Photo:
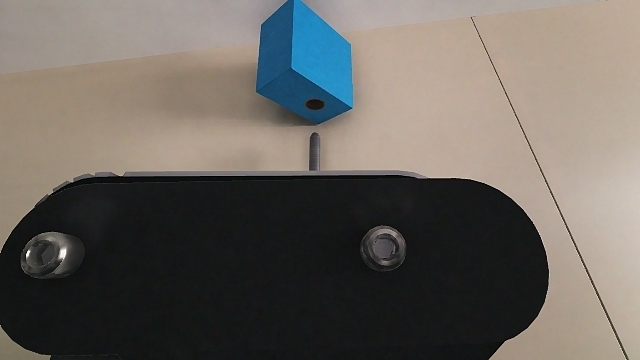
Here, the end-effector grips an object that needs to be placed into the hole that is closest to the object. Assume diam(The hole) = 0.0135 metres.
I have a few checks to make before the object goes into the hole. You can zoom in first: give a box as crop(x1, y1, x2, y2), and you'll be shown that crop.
crop(290, 60, 400, 170)
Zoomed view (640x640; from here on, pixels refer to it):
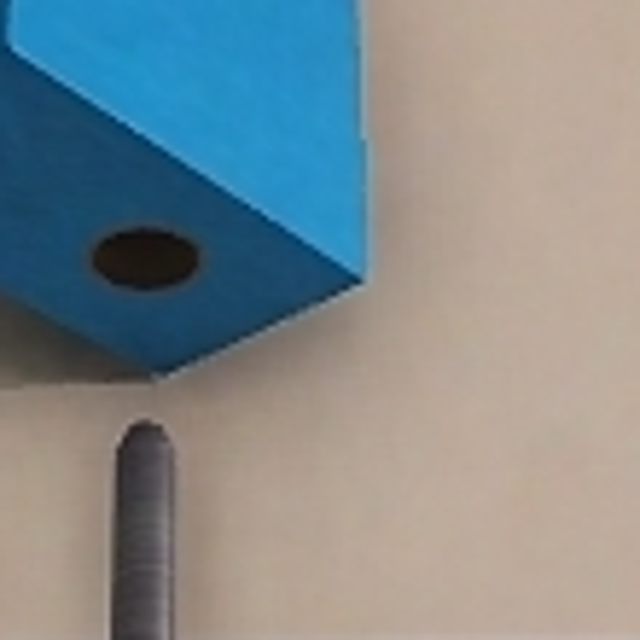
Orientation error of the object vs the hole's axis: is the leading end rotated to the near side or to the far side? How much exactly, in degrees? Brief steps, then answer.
Leading end at (146, 430)
20 mm back along its center line: (144, 570)
If it were straight, that would be at (145, 578)
The difference has a component of 7.0 px to the near side
At about 3.25 px/mm, that's 7.0 / 3.25 = 2.2 mm
Its back end leans asin(2.2 / 20) = 6° that way, so its leading end points to the far side
=> Far side, 6°
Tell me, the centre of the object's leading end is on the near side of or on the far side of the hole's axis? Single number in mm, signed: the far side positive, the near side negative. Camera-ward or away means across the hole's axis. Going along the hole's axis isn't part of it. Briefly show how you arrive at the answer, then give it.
Leading end at (146, 430), hole at (145, 260)
Gap along the axis ≈ 22.9 mm
Pushed straight in, it lands at (147, 272)
Its miss has a component of 12.3 px to the far side
Scale that way ≈ 4.32 px/mm
Offset = 12.3 / 4.32 = 2.8 mm
=> 2.8
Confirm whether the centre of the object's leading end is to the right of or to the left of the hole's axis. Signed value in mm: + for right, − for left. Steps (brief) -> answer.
Leading end at (146, 430), hole at (145, 260)
Gap along the axis ≈ 22.9 mm
Pushed straight in, it lands at (147, 272)
Its miss has a component of 1.8 px right
Scale that way ≈ 7.77 px/mm
Offset = 1.8 / 7.77 = 0.2 mm
=> 0.2
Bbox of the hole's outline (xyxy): [92, 229, 198, 288]
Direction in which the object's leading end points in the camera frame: [0.00, -0.90, 0.43]
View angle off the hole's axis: 57°
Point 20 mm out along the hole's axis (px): (144, 399)
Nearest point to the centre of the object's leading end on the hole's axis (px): (144, 420)
